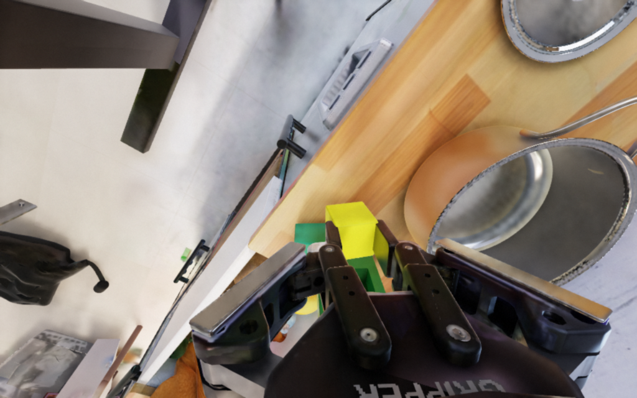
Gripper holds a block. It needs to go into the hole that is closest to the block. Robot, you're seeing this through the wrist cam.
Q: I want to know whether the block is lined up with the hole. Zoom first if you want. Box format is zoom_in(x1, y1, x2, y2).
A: zoom_in(280, 210, 420, 350)
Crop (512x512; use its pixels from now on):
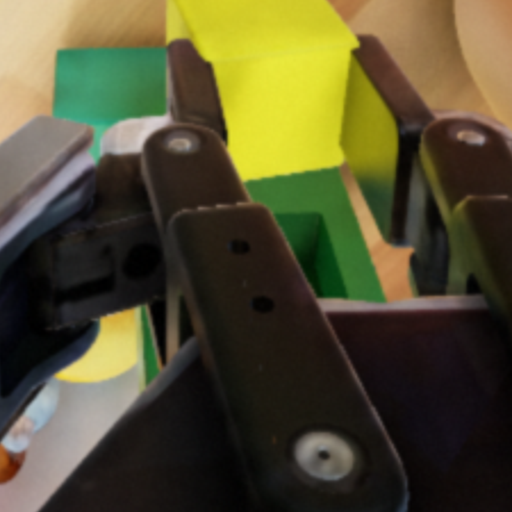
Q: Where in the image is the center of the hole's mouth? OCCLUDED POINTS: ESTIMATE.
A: x=271, y=261
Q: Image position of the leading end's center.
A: x=250, y=130
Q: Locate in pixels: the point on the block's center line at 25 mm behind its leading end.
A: x=257, y=28
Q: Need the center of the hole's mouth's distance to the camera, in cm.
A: 22.1 cm
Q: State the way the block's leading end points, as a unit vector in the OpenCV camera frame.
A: [0.00, 0.88, 0.47]
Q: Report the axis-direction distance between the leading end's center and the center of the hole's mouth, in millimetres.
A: 42.3 mm
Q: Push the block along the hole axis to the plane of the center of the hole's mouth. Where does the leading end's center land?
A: x=236, y=276
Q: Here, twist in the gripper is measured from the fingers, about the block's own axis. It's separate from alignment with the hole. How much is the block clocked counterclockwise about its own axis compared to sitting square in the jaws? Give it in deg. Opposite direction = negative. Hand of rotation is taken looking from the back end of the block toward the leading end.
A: 11
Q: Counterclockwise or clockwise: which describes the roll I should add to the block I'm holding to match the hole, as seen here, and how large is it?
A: Clockwise, 9°.
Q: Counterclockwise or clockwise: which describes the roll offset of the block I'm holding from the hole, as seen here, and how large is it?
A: Counterclockwise, 9°.
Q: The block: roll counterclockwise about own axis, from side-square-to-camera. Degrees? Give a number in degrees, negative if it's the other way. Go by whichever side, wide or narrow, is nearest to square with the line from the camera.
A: 21
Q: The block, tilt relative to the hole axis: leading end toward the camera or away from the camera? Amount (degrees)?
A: 0°
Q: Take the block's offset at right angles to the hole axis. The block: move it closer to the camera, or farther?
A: Farther
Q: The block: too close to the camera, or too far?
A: Too close
